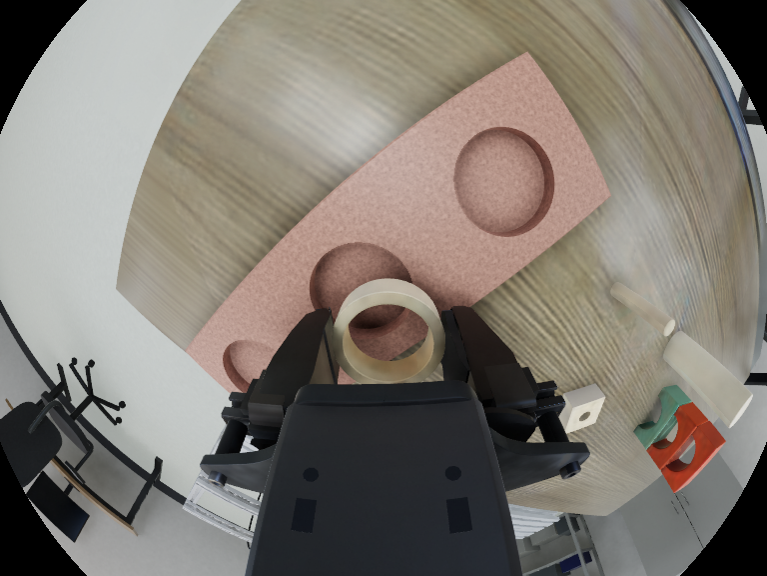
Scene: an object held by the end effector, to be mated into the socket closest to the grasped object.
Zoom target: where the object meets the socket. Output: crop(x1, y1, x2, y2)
crop(250, 200, 490, 440)
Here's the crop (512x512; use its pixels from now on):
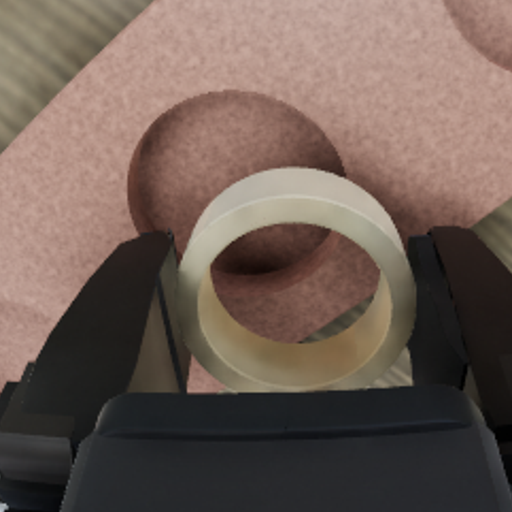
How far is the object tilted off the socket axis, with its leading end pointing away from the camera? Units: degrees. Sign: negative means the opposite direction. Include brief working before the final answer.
If it were straight, the object would be seen about 30° from end-on
It's seen about 27° from end-on
Its tail end leans 30 - 27 = 3° toward the camera, so its leading end points away from the camera
So: 3
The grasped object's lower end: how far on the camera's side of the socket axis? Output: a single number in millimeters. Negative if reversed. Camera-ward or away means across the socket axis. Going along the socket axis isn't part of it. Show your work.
Leading end at (295, 270), socket at (236, 201)
Gap along the axis ≈ 11.7 mm
Pushed straight in, it lands at (296, 241)
Its miss has a component of 32.6 px away from the camera
Scale that way ≈ 4.51 px/mm
Offset = 32.6 / 4.51 = 7.2 mm
So: -7.2
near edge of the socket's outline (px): (247, 90)
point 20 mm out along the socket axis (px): (224, 249)
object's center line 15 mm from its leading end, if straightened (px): (294, 317)
